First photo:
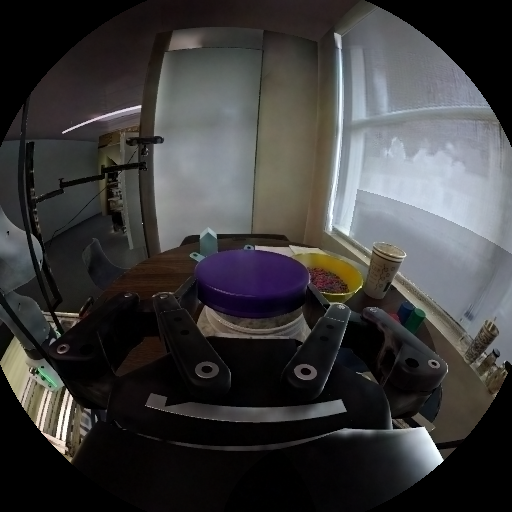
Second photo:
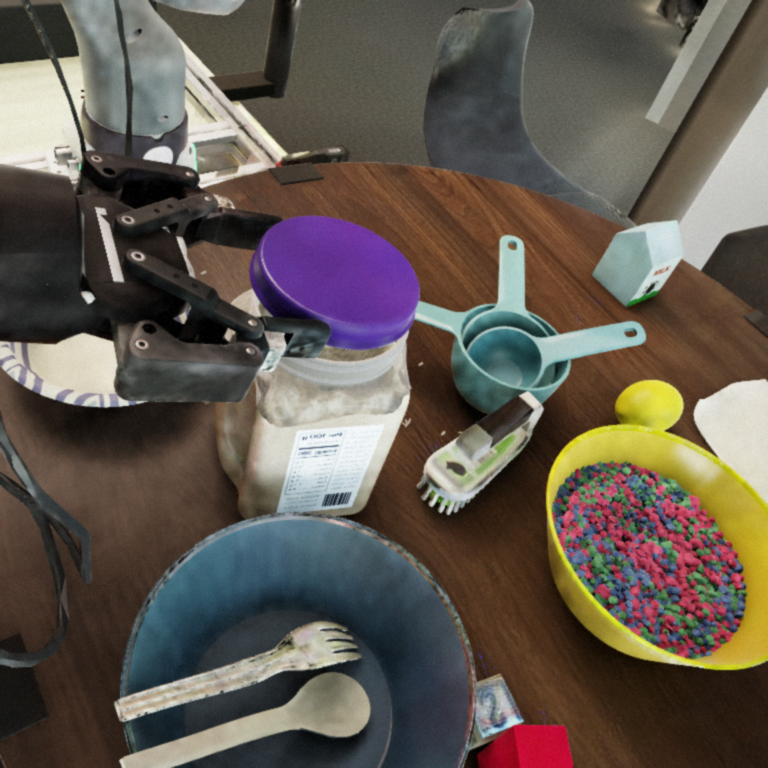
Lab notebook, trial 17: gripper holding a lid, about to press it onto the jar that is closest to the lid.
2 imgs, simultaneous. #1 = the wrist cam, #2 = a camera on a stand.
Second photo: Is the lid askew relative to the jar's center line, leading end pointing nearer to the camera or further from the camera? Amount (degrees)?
3° nearer

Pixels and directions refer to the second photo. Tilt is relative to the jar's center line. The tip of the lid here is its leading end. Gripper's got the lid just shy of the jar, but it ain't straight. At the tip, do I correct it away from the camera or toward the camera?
Away

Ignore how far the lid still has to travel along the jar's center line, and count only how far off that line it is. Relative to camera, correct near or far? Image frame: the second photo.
Near

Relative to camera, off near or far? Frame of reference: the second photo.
Far
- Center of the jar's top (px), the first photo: (258, 291)
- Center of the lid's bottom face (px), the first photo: (251, 282)
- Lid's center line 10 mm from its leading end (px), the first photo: (252, 271)
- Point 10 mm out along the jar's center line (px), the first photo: (259, 281)
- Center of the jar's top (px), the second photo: (333, 305)
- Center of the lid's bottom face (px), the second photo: (334, 287)
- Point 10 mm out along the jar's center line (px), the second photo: (336, 292)
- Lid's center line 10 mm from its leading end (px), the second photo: (339, 273)
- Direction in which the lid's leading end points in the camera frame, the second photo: [-0.32, 0.65, 0.69]
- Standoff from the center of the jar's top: 8.0 mm
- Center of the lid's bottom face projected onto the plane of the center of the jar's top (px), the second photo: (331, 297)
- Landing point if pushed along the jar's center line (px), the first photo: (251, 290)
